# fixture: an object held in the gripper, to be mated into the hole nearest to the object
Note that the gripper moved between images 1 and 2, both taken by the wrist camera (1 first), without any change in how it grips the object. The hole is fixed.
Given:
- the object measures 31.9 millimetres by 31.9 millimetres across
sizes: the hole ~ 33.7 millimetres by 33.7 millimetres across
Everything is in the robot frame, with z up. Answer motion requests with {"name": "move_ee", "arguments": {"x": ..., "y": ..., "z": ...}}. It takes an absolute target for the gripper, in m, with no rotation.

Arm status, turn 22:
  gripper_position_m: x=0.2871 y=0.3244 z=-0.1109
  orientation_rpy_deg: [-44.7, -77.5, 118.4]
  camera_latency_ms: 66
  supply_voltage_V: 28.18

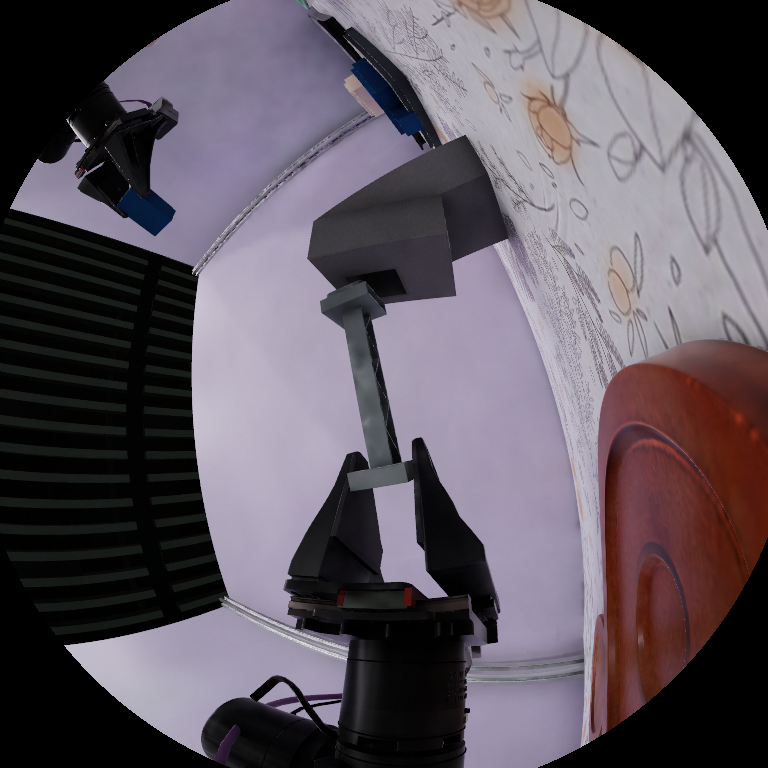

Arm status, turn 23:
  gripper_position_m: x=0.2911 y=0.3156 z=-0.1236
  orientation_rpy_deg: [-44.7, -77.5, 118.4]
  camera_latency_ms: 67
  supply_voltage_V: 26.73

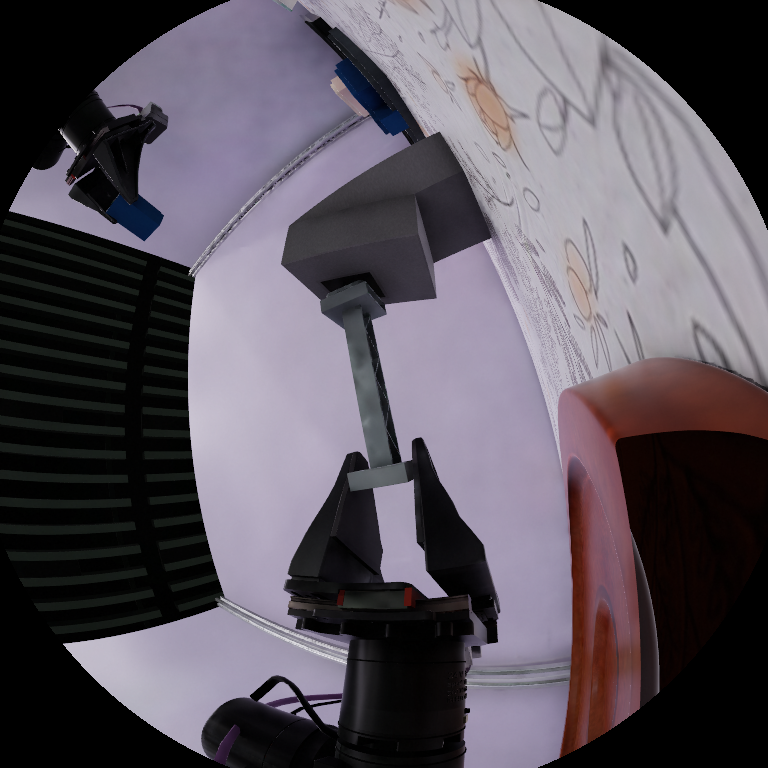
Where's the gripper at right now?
x=0.2911 y=0.3156 z=-0.1236
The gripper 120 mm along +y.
{"name": "move_ee", "arguments": {"x": 0.2911, "y": 0.4356, "z": -0.1236}}
